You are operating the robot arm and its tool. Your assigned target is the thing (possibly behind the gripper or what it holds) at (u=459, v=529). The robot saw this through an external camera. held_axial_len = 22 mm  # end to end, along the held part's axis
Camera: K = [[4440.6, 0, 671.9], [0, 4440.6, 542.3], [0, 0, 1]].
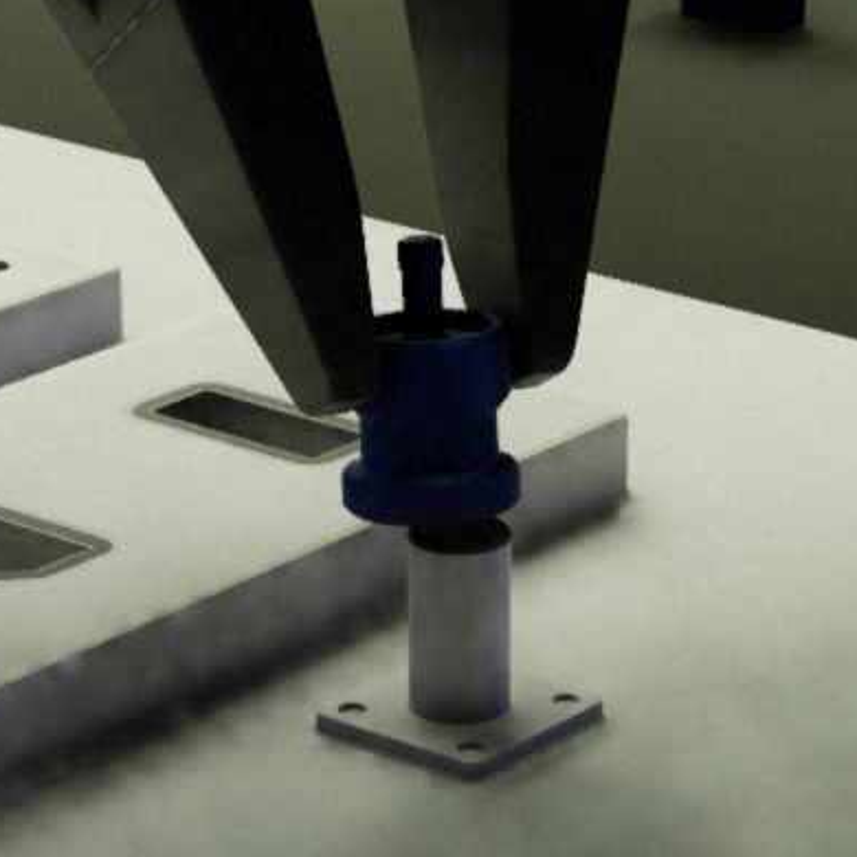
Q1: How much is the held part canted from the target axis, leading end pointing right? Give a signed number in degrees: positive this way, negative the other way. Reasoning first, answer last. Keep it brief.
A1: Leading end at [432, 503]
20 mm back along its center line: [421, 260]
If it were straight, that would be at [431, 267]
The difference has a component of 10.7 px left
At about 12.66 px/mm, that's 10.7 / 12.66 = 0.8 mm
Its rear end leans asin(0.8 / 20) = 2° that way, so its leading end points right
Answer: 2
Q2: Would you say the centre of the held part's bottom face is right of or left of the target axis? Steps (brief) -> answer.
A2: Leading end at [432, 503], target at [459, 529]
Gap along the axis ≈ 1.4 mm
Pushed straight on, it lands at [432, 520]
Its miss has a component of 27.1 px left
Scale that way ≈ 12.44 px/mm
Offset = 27.1 / 12.44 = 2.2 mm
Answer: Left
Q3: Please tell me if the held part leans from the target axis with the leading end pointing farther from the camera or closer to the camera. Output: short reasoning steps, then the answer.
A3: Leading end at [432, 503]
20 mm back along its center line: [421, 260]
If it were straight, that would be at [431, 267]
The difference has a component of 7.8 px farther from the camera
At about 3.9 px/mm, that's 7.8 / 3.9 = 2.0 mm
Its rear end leans asin(2.0 / 20) = 6° that way, so its leading end points closer to the camera
Answer: Closer
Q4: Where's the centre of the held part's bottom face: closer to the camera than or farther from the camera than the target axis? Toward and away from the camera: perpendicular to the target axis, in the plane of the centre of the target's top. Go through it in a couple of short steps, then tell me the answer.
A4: Leading end at [432, 503], target at [459, 529]
Gap along the axis ≈ 1.4 mm
Pushed straight on, it lands at [432, 520]
Its miss has a component of 8.7 px farther from the camera
Scale that way ≈ 4.51 px/mm
Offset = 8.7 / 4.51 = 1.9 mm
Answer: Farther
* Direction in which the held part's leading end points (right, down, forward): [0.03, 0.96, 0.27]
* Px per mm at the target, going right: 12.5
